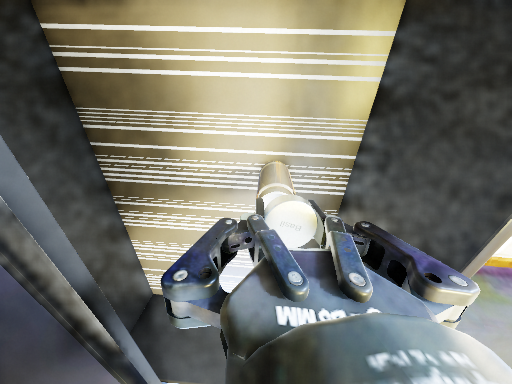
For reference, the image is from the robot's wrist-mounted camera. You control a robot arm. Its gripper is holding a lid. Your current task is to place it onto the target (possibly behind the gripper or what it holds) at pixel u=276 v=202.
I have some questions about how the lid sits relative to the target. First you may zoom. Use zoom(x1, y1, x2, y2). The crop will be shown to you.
zoom(230, 140, 350, 260)
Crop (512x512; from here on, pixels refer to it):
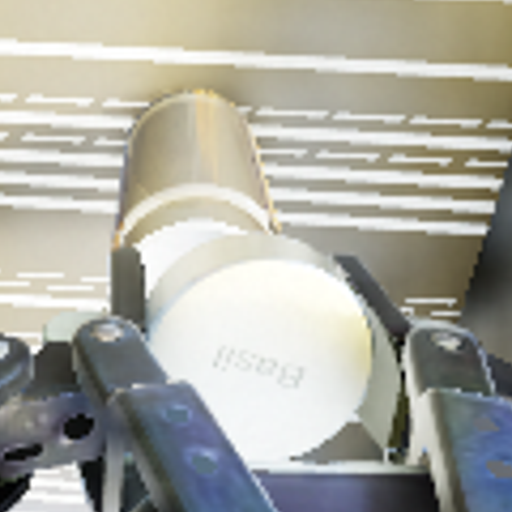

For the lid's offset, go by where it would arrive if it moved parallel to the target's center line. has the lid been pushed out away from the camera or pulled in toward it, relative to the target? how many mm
pulled in toward the camera, 4.8 mm

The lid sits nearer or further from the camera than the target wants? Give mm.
Nearer, 4.8 mm.

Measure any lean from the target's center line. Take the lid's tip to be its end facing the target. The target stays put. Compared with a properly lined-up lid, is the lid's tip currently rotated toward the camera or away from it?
The tip is rotated 9° away from the camera.

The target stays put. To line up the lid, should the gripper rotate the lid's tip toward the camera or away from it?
Rotate the tip 9° toward the camera.

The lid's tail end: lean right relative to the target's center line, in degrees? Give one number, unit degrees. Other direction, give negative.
5

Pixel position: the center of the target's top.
[196, 267]

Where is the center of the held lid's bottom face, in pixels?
[245, 332]

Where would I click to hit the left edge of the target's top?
[112, 275]

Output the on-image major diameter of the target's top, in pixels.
171 px

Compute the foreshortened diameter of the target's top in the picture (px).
144 px

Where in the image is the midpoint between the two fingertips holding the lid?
[228, 284]

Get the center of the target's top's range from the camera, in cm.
18.6 cm

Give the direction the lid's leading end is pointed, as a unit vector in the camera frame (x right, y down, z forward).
[0.00, -0.33, 0.95]

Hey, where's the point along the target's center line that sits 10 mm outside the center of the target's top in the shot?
[198, 289]

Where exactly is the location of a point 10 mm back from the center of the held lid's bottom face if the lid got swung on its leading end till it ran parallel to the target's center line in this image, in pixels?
[250, 364]

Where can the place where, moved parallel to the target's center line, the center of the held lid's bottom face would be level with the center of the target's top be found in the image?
[232, 246]
